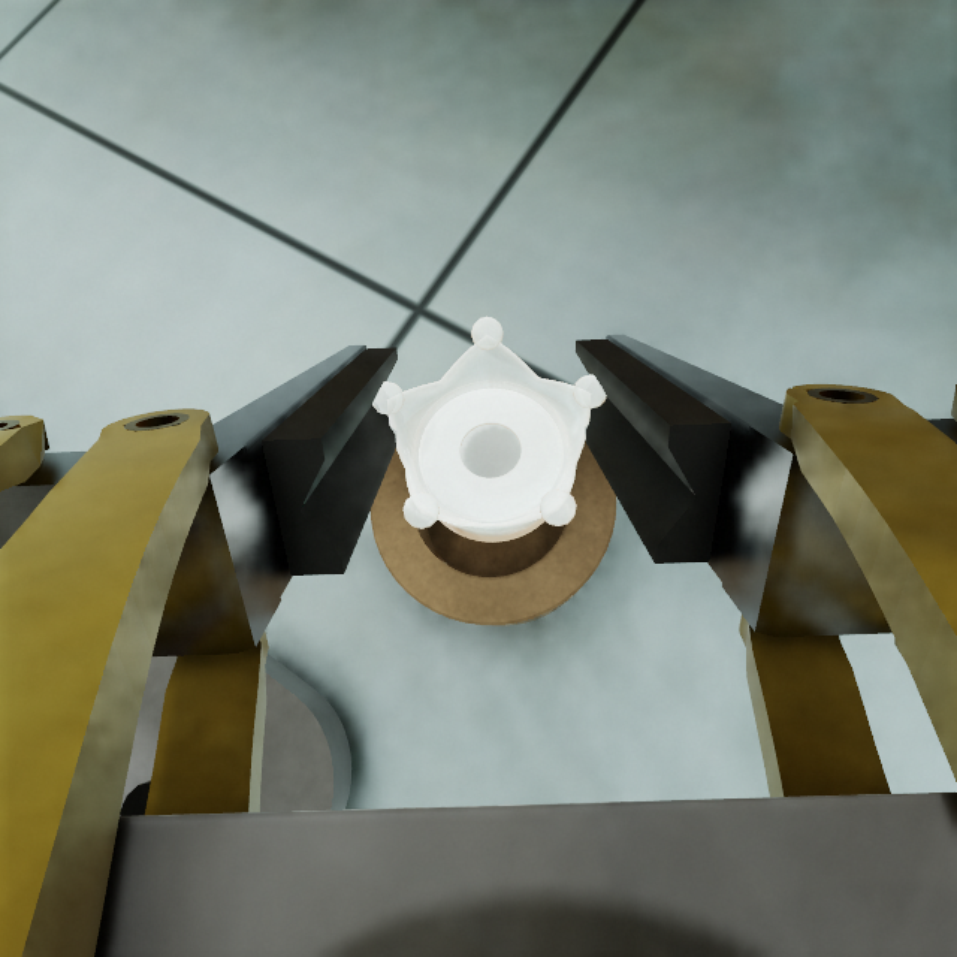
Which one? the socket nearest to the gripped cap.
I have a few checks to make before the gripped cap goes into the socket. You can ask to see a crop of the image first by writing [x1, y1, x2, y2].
[340, 320, 620, 600]
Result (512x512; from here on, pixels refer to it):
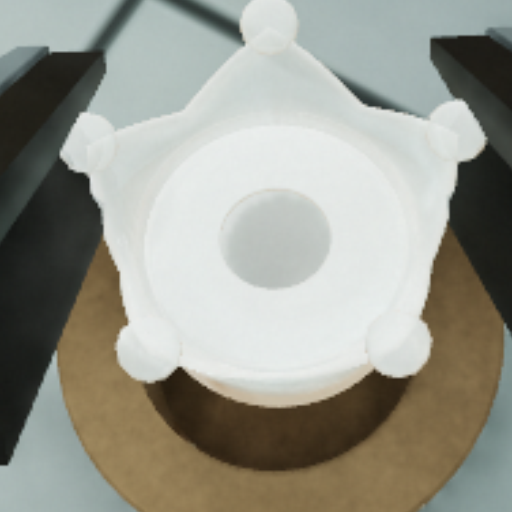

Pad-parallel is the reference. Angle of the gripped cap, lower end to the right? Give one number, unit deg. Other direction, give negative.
2

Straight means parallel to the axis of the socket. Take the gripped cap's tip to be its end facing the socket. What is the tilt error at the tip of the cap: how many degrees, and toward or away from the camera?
4° toward the camera

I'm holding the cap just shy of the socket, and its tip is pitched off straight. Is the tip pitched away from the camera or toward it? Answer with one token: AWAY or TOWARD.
TOWARD

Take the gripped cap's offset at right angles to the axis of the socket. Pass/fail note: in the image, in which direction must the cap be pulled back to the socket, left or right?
Left

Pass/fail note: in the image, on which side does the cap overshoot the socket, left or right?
Right

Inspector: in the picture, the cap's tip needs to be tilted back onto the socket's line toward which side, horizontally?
Right

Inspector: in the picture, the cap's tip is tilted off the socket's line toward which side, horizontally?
Left

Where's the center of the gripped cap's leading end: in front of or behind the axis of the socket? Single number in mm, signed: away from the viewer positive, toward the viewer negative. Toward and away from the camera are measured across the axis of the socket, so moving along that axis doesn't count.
4

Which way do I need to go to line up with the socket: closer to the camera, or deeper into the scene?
Closer to the camera.

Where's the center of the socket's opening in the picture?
(274, 323)

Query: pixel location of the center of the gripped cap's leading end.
(278, 279)

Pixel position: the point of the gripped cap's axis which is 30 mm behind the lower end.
(270, 186)

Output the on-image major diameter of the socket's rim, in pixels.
290 px

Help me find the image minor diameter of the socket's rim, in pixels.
280 px

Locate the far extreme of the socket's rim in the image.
(230, 196)

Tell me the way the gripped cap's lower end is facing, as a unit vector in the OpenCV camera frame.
[0.06, 0.35, 0.93]

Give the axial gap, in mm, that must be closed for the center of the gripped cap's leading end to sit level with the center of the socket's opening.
Unclear from nearly end-on: probably 5 to 21 mm. A look from the side would help.

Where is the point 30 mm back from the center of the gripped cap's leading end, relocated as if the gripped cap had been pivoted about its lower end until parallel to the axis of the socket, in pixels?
(256, 206)
